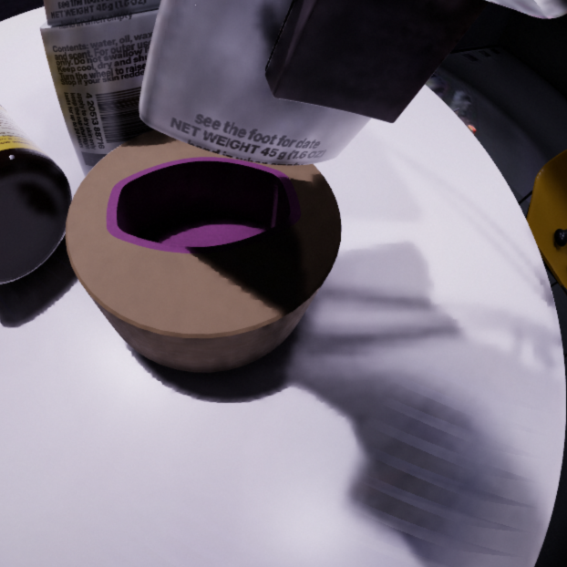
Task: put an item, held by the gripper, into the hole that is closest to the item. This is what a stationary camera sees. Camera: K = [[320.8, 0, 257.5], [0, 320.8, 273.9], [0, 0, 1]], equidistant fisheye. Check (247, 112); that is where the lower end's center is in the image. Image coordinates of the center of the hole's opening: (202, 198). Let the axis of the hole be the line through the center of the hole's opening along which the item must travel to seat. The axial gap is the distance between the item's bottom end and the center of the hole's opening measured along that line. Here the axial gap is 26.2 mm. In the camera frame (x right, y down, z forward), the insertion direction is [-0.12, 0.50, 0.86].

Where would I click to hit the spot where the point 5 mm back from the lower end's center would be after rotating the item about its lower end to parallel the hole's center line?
(249, 93)

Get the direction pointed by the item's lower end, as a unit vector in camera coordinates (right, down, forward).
[-0.37, 0.37, 0.85]

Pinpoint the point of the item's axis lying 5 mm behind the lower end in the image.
(255, 96)

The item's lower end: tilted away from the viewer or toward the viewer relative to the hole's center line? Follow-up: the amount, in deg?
away, 7°

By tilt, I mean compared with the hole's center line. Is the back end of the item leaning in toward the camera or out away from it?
toward

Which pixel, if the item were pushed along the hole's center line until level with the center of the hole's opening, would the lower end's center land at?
(237, 193)

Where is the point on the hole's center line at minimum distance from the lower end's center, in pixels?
(203, 116)

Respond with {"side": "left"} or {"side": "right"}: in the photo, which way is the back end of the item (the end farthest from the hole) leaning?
{"side": "right"}

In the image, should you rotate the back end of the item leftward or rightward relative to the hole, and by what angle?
Leftward, 14°

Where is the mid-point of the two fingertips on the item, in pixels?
(302, 46)

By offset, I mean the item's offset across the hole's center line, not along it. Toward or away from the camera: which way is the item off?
Away from the camera
